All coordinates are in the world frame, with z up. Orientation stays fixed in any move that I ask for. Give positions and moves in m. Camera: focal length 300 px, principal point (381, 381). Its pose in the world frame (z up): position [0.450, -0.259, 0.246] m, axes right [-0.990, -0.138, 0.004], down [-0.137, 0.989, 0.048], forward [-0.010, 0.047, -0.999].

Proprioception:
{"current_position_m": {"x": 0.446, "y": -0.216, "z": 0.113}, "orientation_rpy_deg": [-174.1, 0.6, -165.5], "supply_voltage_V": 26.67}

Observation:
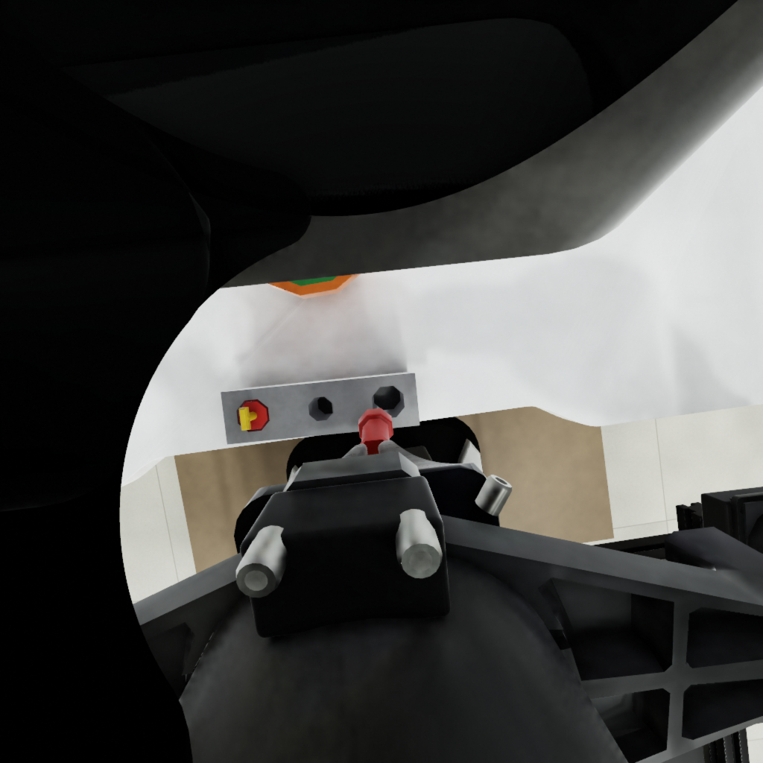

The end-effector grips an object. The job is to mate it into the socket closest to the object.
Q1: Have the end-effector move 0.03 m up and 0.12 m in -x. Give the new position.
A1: {"x": 0.326, "y": -0.216, "z": 0.143}
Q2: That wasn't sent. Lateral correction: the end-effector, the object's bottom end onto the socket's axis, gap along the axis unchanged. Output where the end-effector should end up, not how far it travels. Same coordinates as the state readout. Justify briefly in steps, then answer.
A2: Now at {"x": 0.446, "y": -0.216, "z": 0.113}
Move by {"x": -0.007, "y": -0.010, "z": 0.000}
x: 0.446 - 0.007 = 0.439
y: -0.216 - 0.010 = -0.226
z: 0.113 + 0.000 = 0.113
So: {"x": 0.439, "y": -0.226, "z": 0.113}
